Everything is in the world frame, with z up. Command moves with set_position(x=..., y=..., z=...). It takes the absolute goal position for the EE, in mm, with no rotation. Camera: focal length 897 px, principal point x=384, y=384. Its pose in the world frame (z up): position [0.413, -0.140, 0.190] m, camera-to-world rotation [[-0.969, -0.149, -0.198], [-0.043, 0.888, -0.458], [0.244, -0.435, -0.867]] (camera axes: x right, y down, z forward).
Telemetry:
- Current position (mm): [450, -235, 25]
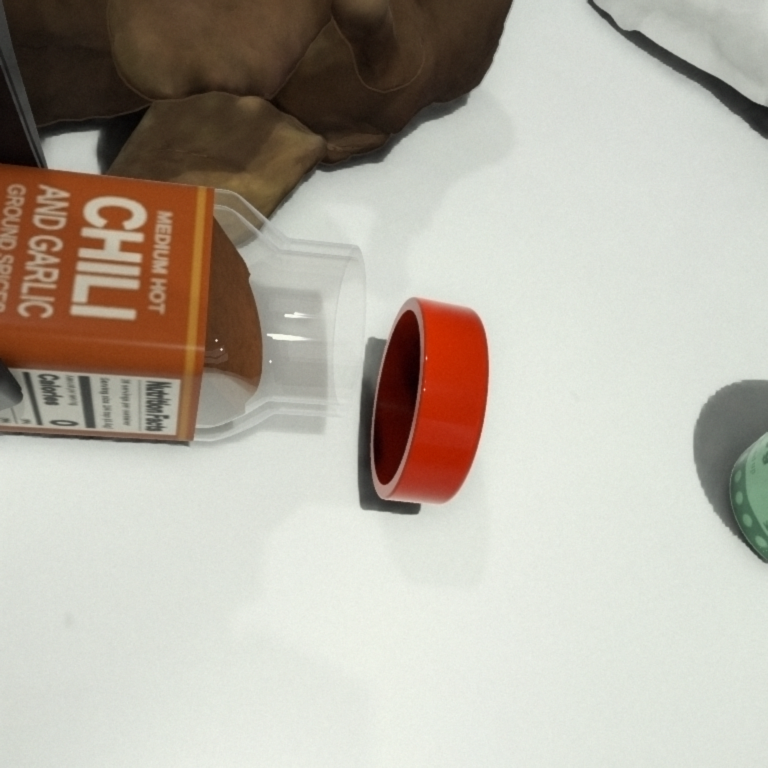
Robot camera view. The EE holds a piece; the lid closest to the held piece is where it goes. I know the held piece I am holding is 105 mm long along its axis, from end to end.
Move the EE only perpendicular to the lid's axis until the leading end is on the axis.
set_position(x=450, y=-221, z=24)
